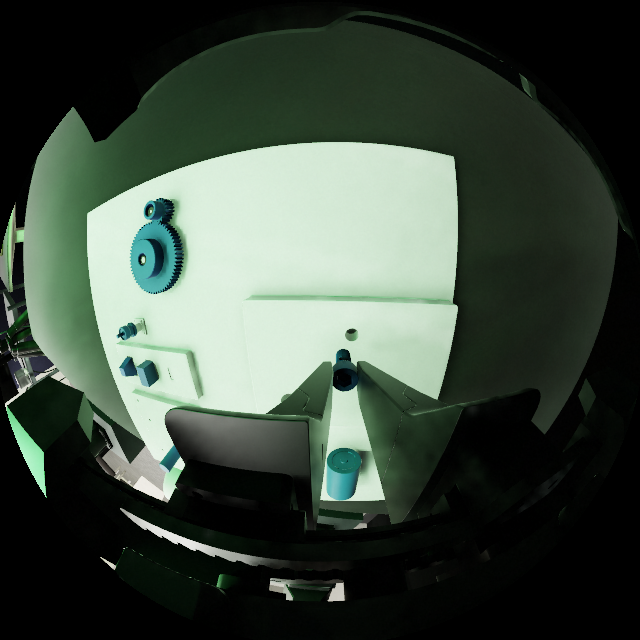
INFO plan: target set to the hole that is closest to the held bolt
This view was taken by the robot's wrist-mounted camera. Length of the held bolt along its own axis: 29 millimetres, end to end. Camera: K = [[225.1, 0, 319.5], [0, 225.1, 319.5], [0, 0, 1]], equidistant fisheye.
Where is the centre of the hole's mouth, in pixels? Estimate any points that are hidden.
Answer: [352, 334]
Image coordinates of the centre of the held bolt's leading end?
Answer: [343, 354]
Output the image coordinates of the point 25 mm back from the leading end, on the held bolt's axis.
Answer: [344, 377]
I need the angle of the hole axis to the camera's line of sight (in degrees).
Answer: 21 deg
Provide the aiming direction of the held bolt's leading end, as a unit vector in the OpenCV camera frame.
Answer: [0.07, -0.28, 0.96]
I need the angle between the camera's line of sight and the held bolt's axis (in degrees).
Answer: 25 deg
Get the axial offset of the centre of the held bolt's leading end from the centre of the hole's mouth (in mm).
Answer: 23.5 mm
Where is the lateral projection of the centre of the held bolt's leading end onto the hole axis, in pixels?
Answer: [354, 349]
